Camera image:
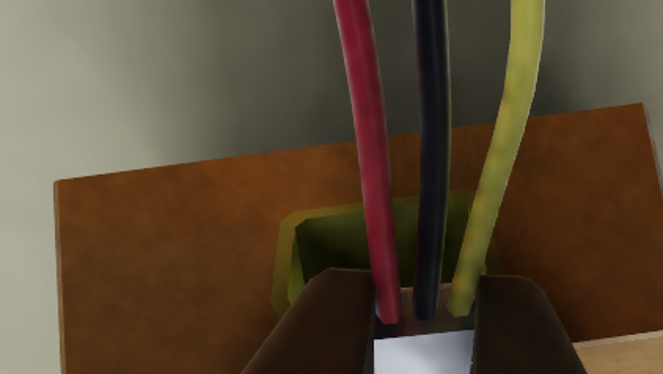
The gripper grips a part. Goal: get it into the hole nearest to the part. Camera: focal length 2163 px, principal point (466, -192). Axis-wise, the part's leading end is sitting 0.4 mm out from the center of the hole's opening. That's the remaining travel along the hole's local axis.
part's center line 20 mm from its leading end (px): (436, 186)
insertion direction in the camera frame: [0.00, 0.55, 0.84]

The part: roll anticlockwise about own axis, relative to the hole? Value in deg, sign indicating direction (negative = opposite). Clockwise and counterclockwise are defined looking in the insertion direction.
-1

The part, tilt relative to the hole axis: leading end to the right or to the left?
left

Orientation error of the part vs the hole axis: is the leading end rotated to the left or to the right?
left

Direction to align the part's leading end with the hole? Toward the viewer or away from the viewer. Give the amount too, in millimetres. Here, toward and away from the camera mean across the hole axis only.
5.9 mm away
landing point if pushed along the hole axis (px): (419, 361)
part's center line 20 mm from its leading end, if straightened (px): (411, 214)
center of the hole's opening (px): (384, 261)
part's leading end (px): (419, 359)

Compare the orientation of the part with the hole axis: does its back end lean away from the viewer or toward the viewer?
away
